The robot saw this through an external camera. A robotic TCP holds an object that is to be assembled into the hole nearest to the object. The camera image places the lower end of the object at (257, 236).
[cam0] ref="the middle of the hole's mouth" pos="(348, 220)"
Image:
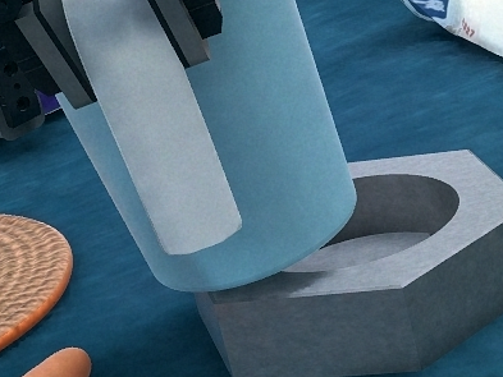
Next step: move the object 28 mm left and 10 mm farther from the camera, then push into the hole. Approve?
Not yet. That move goes the wrong way. Swing the object's top 8 deg right, pivoting on its bottom. Shift the object 28 mm right and 10 mm farther from the camera. Then guide it straight in.
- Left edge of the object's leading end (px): (156, 276)
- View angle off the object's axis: 68 deg
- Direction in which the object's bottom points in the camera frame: [0.36, 0.87, 0.34]
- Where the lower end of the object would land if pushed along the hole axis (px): (262, 255)
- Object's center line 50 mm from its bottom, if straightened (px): (216, 80)
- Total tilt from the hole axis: 8 deg
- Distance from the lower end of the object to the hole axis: 29 mm
